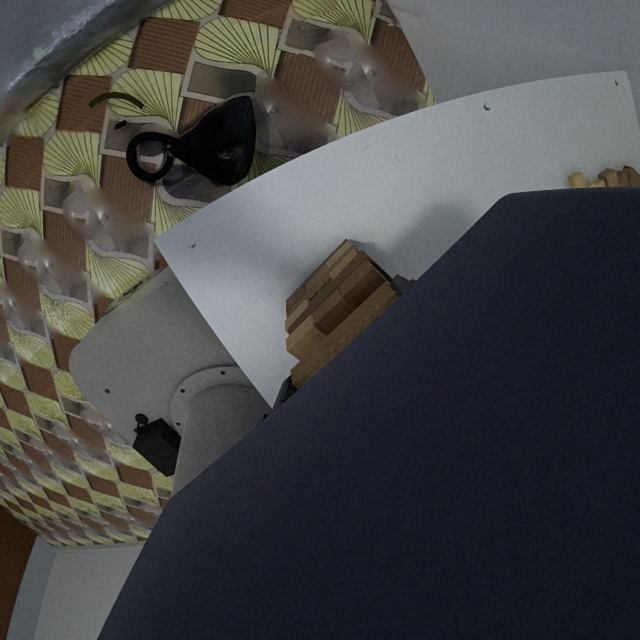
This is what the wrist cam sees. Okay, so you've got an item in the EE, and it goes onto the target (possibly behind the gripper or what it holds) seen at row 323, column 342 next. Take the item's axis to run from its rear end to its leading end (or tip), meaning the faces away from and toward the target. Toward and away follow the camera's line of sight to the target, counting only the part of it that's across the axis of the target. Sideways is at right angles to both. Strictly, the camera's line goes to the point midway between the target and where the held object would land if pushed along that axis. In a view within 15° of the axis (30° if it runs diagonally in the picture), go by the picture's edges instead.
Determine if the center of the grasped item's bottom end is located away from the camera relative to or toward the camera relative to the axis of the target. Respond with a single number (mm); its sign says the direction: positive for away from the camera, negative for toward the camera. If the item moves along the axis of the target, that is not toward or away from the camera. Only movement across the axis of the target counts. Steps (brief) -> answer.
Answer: Leading end at [350, 339], target at [342, 323]
Gap along the axis ≈ 15.3 mm
Pushed straight on, it lands at [344, 325]
Its miss has a component of 2.6 px away from the camera
Scale that way ≈ 1.6 px/mm
Offset = 2.6 / 1.6 = 1.6 mm
So: 1.6
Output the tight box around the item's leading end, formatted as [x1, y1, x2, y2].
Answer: [289, 280, 412, 390]
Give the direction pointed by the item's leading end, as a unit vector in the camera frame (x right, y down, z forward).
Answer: [-0.13, -0.47, 0.87]
